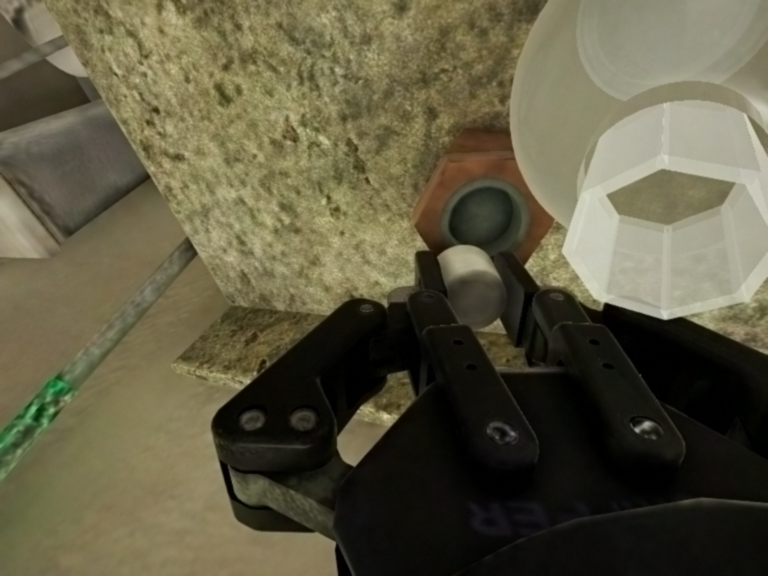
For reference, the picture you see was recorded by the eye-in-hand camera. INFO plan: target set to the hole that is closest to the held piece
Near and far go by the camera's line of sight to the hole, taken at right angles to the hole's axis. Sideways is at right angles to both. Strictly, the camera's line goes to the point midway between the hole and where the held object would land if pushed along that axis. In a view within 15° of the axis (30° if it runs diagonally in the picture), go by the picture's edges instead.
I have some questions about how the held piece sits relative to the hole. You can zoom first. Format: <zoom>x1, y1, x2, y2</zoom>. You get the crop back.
<zoom>340, 110, 590, 360</zoom>
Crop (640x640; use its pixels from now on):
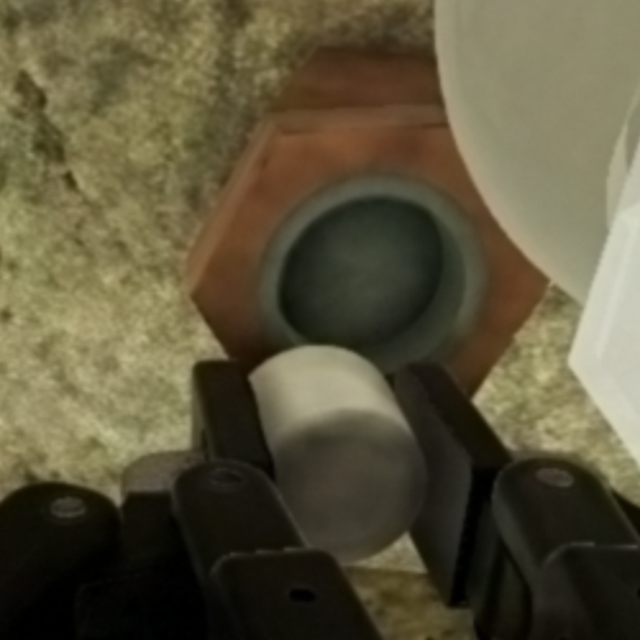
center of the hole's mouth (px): (370, 289)
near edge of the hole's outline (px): (331, 207)
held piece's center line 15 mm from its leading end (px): (326, 465)
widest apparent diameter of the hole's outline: 194 px
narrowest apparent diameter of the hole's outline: 176 px
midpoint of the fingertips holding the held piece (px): (310, 418)
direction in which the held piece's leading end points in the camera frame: [0.01, -0.46, 0.89]
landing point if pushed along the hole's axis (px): (304, 401)
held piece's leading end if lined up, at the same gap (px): (381, 304)
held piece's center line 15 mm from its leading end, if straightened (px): (324, 459)
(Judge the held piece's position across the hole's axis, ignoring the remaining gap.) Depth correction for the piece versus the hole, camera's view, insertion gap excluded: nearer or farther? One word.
nearer
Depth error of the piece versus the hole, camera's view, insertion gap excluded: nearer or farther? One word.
farther
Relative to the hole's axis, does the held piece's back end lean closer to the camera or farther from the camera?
farther
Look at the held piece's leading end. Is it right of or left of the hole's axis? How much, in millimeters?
17 mm left
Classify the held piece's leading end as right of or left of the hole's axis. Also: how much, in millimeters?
17 mm left
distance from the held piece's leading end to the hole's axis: 21 mm
